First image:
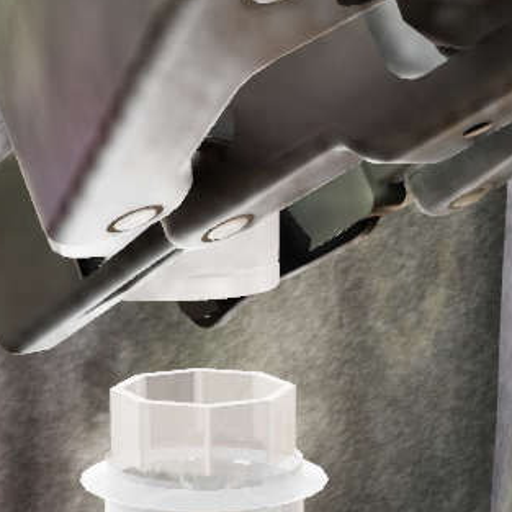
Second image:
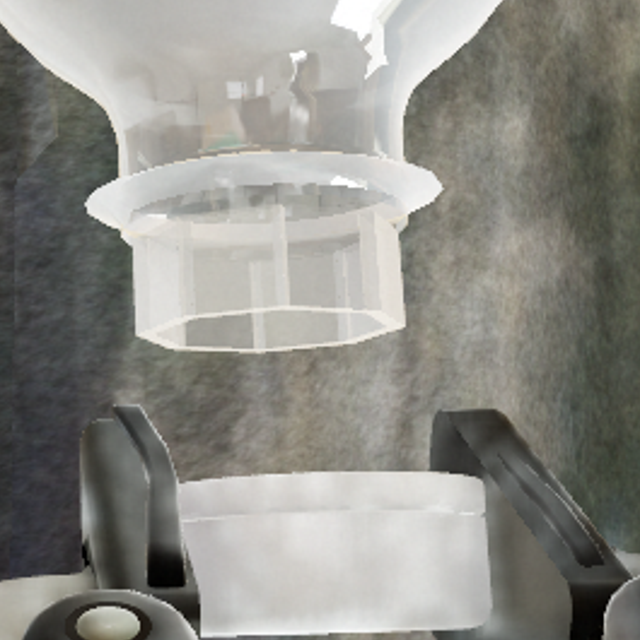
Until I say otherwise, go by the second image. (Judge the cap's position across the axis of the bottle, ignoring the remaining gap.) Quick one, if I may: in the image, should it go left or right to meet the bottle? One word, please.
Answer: left
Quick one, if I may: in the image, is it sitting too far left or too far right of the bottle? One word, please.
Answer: right
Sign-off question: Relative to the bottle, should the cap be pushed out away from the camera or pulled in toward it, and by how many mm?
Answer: In toward the camera, 3.6 mm
